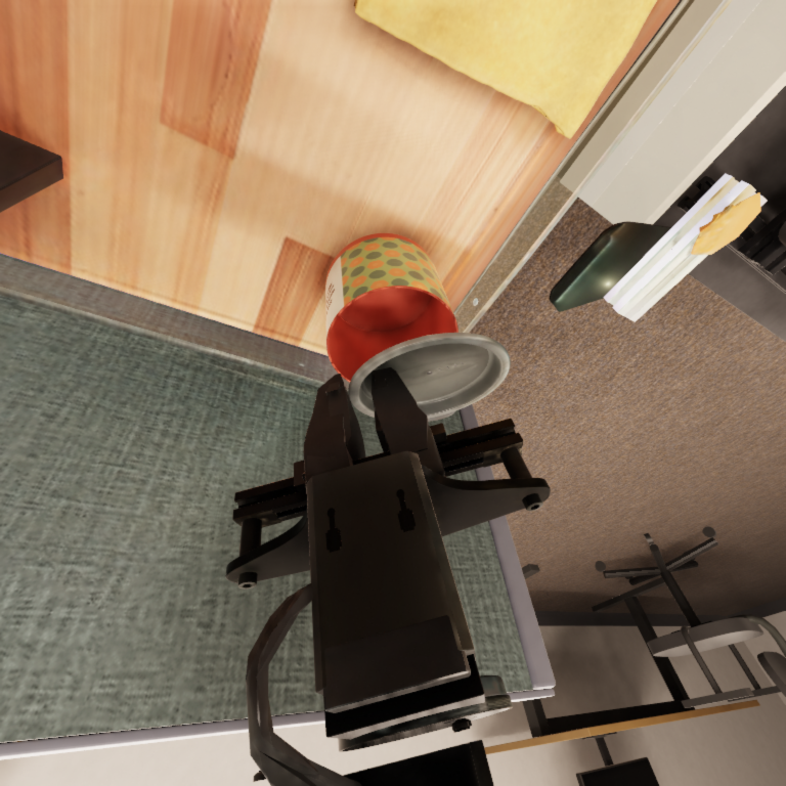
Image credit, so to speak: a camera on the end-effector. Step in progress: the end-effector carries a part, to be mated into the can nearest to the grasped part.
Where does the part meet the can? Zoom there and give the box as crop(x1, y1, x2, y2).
crop(260, 170, 540, 450)
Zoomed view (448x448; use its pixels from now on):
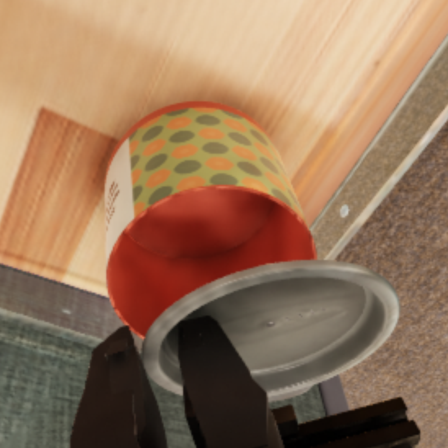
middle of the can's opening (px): [213, 280]
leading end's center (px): [266, 323]
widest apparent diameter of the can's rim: 205 px
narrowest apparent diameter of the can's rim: 159 px
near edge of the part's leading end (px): [255, 262]
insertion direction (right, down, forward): [-0.13, -0.71, 0.69]
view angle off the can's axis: 39 degrees
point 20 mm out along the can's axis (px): [222, 325]
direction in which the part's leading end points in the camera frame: [-0.17, -0.87, 0.46]
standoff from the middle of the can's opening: 28.8 mm
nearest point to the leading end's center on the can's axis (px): [226, 347]
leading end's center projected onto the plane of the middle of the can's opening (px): [247, 256]
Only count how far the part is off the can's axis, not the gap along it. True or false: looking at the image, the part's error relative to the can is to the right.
True
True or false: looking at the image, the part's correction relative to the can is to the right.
False
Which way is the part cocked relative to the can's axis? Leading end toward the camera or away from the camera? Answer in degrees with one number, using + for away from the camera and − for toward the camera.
-16
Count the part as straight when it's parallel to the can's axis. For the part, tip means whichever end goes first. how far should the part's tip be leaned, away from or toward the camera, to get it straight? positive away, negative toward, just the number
+16°
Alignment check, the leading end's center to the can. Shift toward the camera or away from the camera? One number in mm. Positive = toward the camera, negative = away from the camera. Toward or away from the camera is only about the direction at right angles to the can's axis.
-5.4
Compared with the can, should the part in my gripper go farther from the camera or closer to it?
It should go farther from the camera.
